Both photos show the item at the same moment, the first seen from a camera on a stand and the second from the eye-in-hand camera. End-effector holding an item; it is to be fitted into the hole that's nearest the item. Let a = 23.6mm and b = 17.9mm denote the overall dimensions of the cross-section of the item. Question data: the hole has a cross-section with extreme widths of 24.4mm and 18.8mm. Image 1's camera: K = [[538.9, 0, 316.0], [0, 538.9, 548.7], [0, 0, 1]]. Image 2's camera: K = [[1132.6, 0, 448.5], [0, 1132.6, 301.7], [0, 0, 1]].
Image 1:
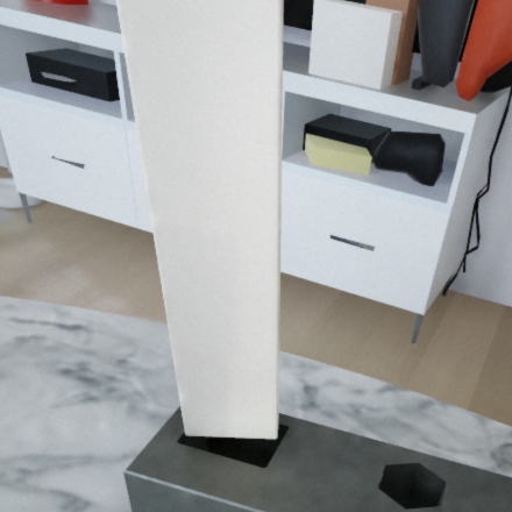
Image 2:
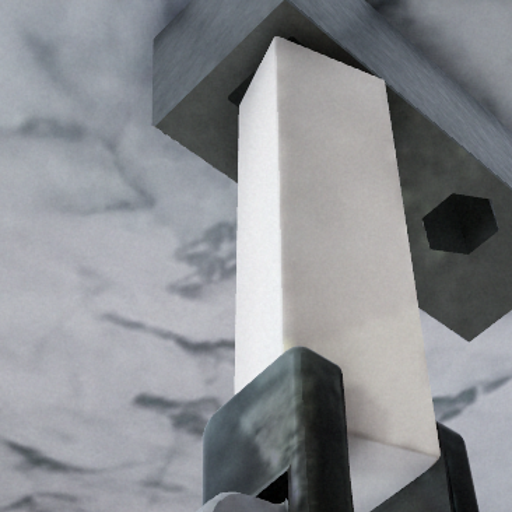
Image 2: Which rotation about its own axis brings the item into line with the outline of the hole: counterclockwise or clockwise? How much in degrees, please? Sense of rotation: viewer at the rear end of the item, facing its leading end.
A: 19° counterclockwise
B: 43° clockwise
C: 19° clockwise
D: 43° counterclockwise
C
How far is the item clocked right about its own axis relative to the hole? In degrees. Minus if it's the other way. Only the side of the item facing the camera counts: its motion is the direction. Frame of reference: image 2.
-19
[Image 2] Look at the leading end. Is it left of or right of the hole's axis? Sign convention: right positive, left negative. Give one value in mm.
1.8
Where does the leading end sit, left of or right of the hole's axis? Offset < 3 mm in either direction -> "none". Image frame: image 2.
none
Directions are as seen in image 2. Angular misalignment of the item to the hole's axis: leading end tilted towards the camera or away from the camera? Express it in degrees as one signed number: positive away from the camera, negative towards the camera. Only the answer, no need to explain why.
0
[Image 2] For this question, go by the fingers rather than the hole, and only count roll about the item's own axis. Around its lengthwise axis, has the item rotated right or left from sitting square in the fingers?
Left
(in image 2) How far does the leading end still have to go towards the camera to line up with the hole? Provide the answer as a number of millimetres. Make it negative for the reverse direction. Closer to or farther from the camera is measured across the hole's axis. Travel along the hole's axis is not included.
-3.7
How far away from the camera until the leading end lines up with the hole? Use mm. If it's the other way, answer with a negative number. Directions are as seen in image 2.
3.7
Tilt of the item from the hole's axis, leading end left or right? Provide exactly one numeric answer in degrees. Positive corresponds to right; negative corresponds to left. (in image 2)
3
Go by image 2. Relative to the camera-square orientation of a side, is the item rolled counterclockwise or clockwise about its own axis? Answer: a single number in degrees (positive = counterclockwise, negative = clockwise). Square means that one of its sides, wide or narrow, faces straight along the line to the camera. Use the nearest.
-28
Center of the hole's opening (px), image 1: [234, 434]
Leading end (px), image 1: [234, 417]
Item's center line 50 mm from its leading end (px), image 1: [219, 205]
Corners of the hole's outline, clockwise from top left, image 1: [206, 403], [290, 426], [265, 468], [175, 442]
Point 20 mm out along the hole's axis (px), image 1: [234, 365]
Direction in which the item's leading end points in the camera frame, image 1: [-0.06, 0.63, 0.78]
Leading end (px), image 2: [311, 93]
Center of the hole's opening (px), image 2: [304, 102]
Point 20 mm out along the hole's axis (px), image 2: [313, 161]
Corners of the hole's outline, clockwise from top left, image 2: [225, 98], [291, 35], [379, 107], [315, 164]
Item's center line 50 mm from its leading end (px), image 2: [323, 260]
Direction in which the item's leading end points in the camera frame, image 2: [-0.12, -0.68, 0.72]
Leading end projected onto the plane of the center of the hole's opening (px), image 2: [310, 86]
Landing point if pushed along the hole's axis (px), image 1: [234, 424]
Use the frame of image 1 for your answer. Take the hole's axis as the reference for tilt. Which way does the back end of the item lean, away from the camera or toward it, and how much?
Toward the camera, 2 degrees.
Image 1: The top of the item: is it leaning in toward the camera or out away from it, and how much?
In toward the camera, 2 degrees
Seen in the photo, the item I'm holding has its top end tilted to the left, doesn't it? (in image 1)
Yes
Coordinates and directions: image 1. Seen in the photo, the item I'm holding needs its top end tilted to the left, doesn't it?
No
